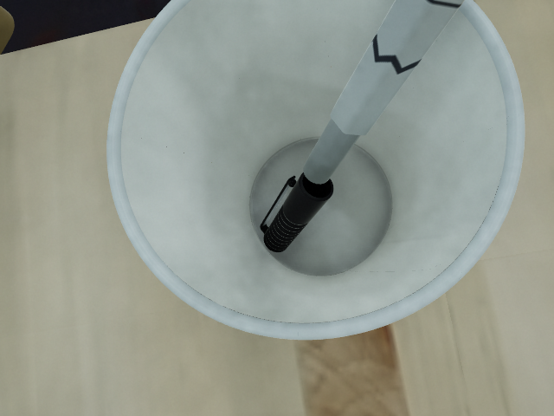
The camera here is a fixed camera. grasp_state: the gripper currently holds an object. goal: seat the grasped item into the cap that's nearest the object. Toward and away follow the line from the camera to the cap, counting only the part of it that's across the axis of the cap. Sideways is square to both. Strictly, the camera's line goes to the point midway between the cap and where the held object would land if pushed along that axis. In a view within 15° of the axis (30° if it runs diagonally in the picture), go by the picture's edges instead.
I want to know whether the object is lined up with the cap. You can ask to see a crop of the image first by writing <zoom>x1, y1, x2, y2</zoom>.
<zoom>240, 80, 370, 210</zoom>
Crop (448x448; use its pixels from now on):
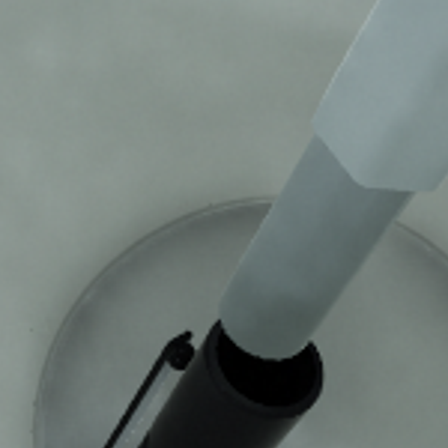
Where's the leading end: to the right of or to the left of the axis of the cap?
left
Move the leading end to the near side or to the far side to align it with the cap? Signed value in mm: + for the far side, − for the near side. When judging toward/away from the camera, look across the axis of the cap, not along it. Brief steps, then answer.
Leading end at (266,315), cap at (266,360)
Gap along the axis ≈ 9.6 mm
Pushed straight in, it lands at (228,370)
Its miss has a component of 30.6 px to the near side
Scale that way ≈ 8.17 px/mm
Offset = 30.6 / 8.17 = 3.7 mm
Answer: 3.7
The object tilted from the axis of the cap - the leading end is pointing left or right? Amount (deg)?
right, 1°
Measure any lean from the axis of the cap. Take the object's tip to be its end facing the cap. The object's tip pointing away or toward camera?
away
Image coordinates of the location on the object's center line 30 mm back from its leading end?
(403,103)
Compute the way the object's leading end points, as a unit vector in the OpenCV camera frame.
[-0.25, 0.43, 0.87]
